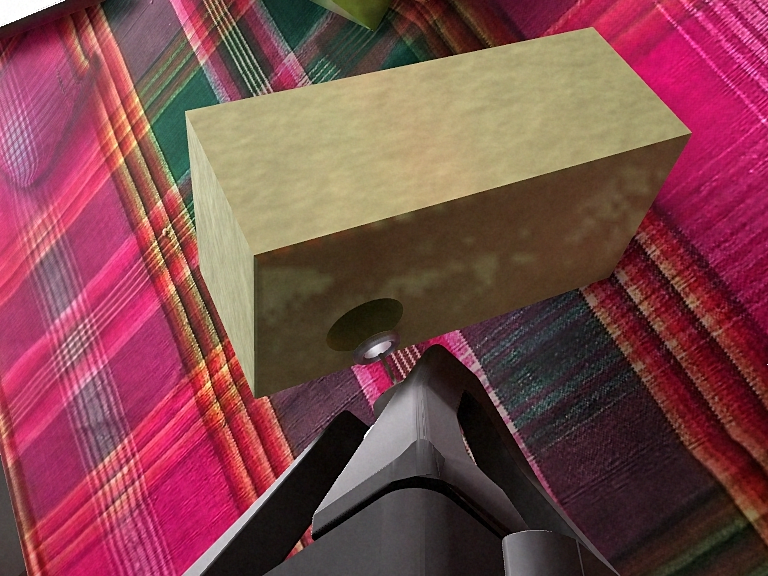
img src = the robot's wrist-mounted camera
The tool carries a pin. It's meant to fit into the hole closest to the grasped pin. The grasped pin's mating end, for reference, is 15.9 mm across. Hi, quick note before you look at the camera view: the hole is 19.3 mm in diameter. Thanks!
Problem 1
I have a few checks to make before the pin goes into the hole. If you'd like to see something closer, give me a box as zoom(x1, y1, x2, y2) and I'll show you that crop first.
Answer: zoom(310, 270, 480, 440)
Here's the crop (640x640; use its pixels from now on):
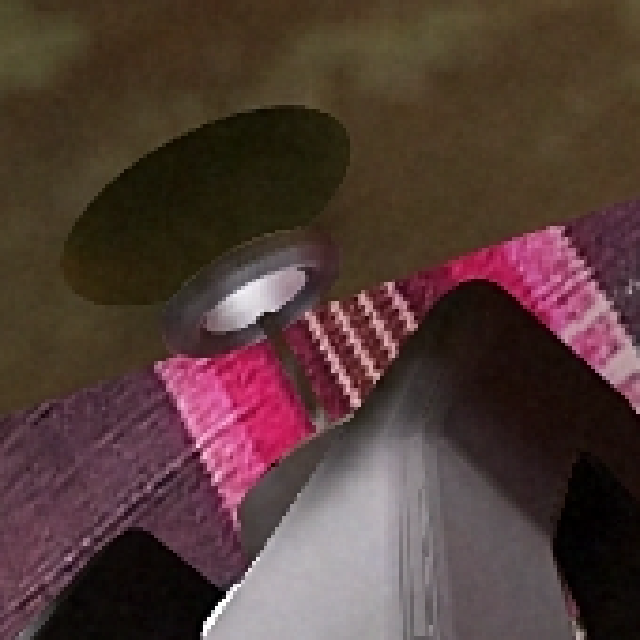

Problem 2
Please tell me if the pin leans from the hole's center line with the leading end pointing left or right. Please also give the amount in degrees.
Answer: 1 degree left

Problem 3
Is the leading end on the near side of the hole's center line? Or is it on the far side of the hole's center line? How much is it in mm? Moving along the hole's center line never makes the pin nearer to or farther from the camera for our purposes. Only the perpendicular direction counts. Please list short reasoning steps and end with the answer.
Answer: Leading end at x=239, y=270, hole at x=207, y=209
Gap along the axis ≈ 0.7 mm
Pushed straight in, it lands at x=234, y=262
Its miss has a component of 60.0 px to the far side
Scale that way ≈ 7.44 px/mm
Offset = 60.0 / 7.44 = 8.1 mm
So: 8.1 mm to the far side

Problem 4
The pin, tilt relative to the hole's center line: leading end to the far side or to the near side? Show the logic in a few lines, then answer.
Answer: If it were straight, the pin would be seen about 63° from end-on
It's seen about 70° from end-on
Its rear end leans 70 - 63 = 7° to the far side, so its leading end points to the near side
So: Near side
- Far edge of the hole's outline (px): x=241, y=272
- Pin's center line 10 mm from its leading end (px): x=312, y=405
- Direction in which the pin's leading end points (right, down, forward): [-0.46, -0.80, 0.39]
